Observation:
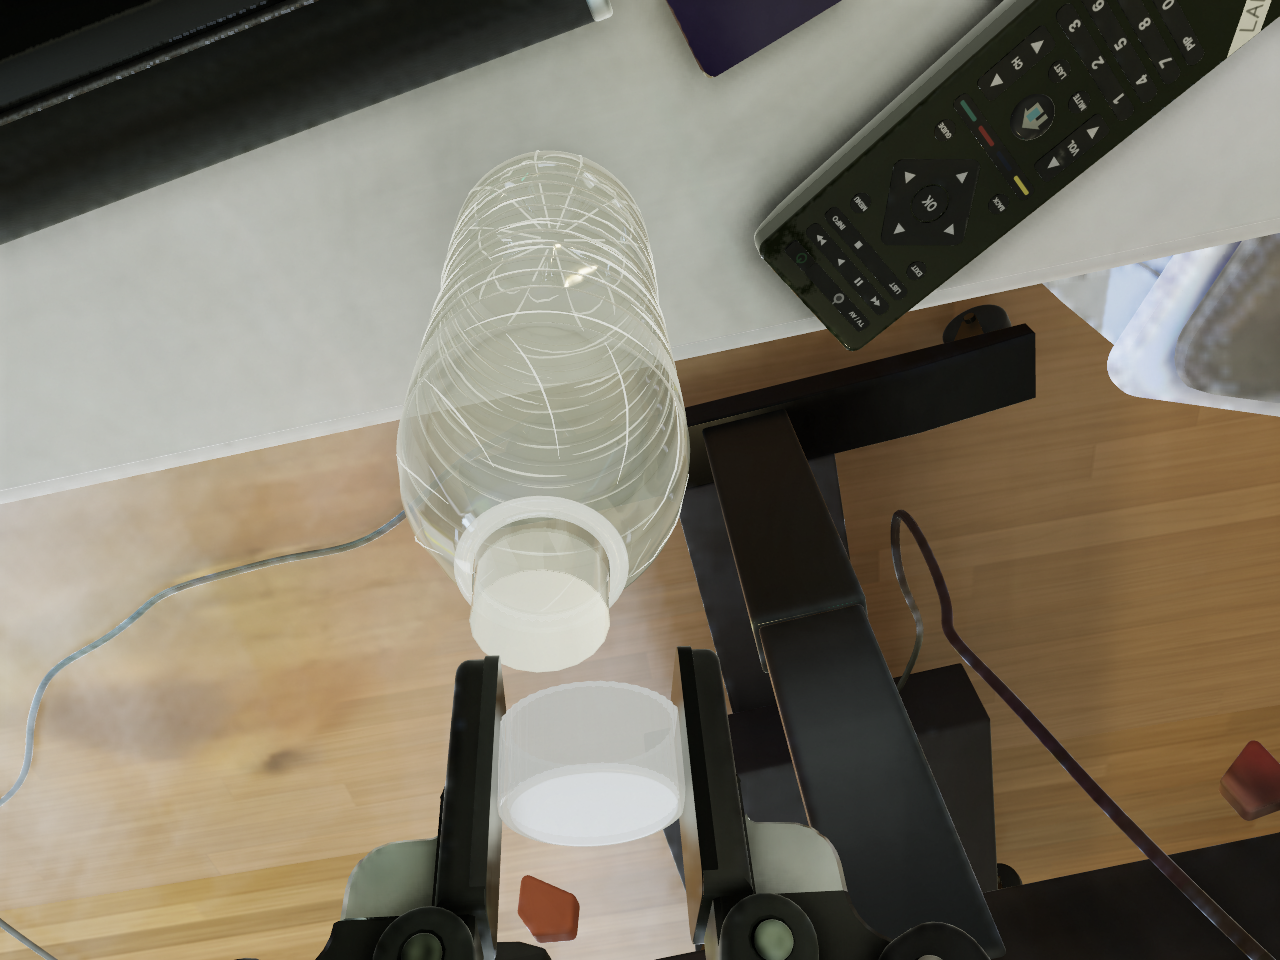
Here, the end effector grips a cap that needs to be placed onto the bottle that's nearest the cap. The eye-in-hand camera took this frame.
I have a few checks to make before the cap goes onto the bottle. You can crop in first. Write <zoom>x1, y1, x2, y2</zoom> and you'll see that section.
<zoom>340, 490, 770, 920</zoom>
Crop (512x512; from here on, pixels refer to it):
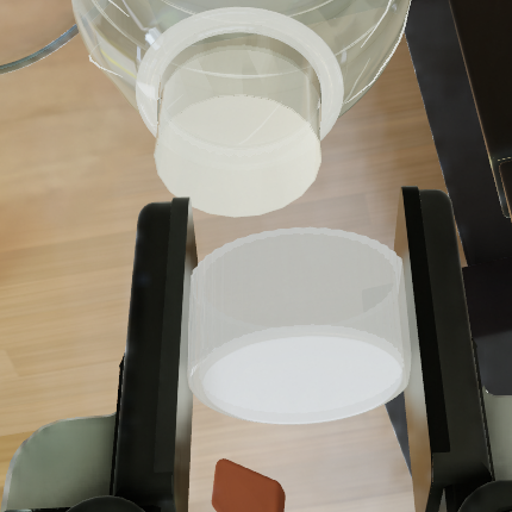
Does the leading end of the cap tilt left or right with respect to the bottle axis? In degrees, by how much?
left, 0.6°
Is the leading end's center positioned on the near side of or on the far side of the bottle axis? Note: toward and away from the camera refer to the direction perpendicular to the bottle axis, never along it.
far side
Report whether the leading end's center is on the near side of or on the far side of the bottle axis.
far side
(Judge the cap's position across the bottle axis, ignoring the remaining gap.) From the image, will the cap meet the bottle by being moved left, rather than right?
Yes
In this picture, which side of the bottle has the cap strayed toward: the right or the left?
It has strayed toward the right.
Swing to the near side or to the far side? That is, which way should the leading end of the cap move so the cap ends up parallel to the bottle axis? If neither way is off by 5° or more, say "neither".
far side
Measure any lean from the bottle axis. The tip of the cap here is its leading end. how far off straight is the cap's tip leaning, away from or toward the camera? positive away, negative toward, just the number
-12.5°
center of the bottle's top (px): (238, 158)
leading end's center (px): (299, 283)
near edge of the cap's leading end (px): (301, 226)
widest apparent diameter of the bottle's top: 167 px
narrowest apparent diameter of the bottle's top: 122 px
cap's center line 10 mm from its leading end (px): (301, 355)
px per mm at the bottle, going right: 7.0
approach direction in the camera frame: [-0.07, -0.57, 0.82]
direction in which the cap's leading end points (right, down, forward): [-0.07, -0.73, 0.68]
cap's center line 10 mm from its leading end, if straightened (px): (300, 346)
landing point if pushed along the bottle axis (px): (296, 182)
